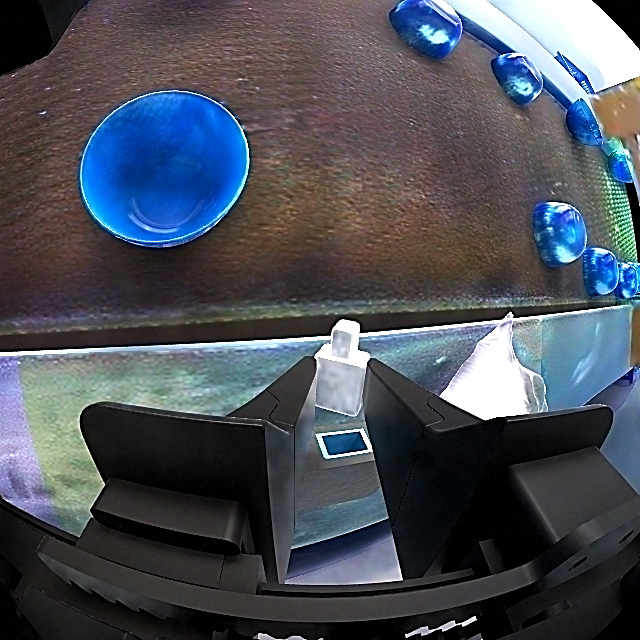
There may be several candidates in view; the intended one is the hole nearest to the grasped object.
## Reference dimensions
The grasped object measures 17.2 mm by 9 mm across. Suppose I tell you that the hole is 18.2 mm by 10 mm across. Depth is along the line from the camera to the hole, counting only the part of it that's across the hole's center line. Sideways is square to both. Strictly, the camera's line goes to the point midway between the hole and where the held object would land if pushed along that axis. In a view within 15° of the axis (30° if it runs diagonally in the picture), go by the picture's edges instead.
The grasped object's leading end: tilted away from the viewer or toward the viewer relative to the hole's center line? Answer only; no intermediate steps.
Toward
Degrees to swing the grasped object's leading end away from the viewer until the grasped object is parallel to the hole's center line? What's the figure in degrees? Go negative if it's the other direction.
4
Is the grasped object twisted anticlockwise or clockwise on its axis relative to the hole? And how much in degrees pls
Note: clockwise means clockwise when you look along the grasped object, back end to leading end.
Clockwise, 41 degrees
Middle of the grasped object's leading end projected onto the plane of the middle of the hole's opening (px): (322, 437)
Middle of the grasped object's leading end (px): (337, 405)
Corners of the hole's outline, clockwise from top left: (321, 435), (359, 431), (368, 449), (328, 455)
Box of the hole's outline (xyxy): [321, 431, 368, 455]
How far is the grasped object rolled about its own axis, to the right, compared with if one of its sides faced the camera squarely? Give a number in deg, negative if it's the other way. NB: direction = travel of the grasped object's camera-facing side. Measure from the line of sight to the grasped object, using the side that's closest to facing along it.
-16
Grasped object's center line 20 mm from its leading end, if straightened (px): (355, 365)
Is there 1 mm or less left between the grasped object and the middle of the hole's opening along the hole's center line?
No
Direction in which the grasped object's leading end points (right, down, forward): [-0.05, 0.92, 0.39]
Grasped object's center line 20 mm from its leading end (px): (342, 358)
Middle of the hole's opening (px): (345, 443)
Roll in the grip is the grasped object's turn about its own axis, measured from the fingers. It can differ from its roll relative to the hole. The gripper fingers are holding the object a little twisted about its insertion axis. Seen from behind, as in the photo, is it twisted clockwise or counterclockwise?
Clockwise
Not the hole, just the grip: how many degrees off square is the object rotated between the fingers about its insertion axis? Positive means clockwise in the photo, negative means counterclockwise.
23°
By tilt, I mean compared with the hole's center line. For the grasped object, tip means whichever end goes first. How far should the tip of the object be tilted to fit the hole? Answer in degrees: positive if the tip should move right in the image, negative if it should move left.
-14°
